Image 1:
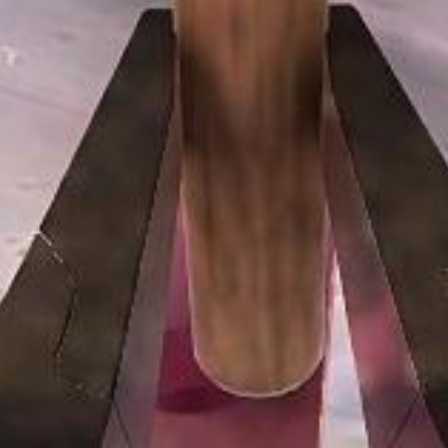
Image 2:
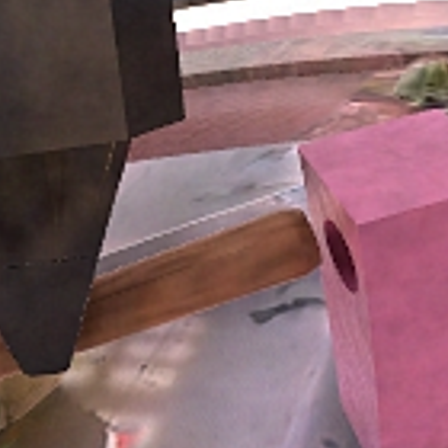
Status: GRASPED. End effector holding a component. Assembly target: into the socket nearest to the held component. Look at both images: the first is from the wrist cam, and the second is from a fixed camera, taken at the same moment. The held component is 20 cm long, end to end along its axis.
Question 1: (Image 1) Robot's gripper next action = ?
Swing the component's rear end 3 degrees toward the camera, pivoting on its leading end. Shift the component 11.6 mm left and 2.3 mm away from the camera. Then guide it straight in.

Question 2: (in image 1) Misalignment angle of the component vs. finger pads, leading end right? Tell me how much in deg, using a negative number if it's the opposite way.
1
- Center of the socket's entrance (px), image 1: (190, 368)
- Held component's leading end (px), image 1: (259, 365)
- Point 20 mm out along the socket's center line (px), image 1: (180, 305)
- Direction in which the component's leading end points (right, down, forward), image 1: [0.02, 0.72, 0.70]
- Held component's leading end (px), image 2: (313, 234)
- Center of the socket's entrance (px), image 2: (340, 255)
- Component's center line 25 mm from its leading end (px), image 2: (216, 268)
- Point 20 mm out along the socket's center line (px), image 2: (257, 281)
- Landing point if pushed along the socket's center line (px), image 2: (323, 231)
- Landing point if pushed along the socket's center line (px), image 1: (259, 372)
